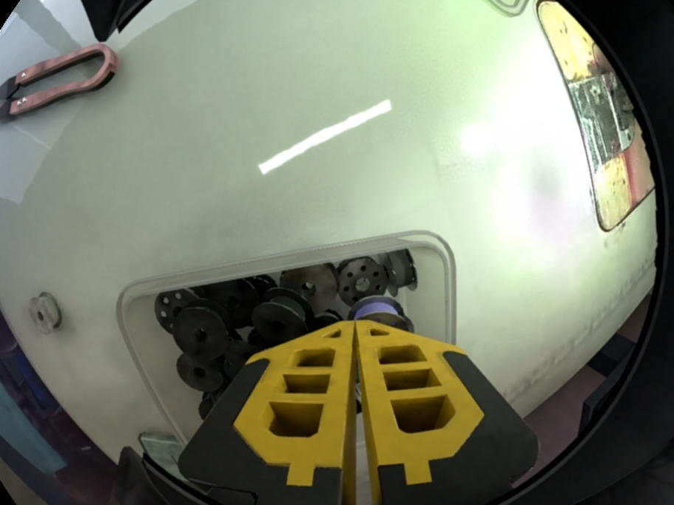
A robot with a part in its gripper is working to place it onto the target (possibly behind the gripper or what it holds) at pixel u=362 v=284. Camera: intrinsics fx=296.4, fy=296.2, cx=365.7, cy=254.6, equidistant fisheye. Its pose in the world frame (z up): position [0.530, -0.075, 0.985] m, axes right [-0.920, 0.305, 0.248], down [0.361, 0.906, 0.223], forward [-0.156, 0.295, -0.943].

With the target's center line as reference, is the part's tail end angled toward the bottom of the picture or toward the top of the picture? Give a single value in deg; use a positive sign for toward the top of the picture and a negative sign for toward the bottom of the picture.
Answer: -17
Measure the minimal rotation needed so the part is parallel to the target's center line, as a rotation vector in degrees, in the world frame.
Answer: [13, -14, 0]
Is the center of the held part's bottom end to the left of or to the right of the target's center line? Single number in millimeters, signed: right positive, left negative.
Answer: 1.3
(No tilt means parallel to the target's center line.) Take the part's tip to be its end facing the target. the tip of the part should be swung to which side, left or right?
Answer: left
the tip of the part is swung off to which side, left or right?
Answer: right
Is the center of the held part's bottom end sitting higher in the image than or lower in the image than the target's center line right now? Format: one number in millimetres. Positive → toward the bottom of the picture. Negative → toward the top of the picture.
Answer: 8.1
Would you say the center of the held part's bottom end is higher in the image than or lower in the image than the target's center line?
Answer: Lower
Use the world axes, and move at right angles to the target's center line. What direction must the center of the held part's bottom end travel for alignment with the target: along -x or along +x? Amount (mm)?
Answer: -x, 1.3 mm
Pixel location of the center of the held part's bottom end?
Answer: (375, 317)
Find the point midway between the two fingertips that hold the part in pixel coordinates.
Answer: (355, 333)
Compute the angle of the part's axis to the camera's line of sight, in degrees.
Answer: 43 degrees
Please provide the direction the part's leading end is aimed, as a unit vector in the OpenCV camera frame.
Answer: [-0.08, -0.50, 0.86]
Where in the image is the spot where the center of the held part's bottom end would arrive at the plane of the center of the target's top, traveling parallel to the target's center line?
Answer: (365, 303)
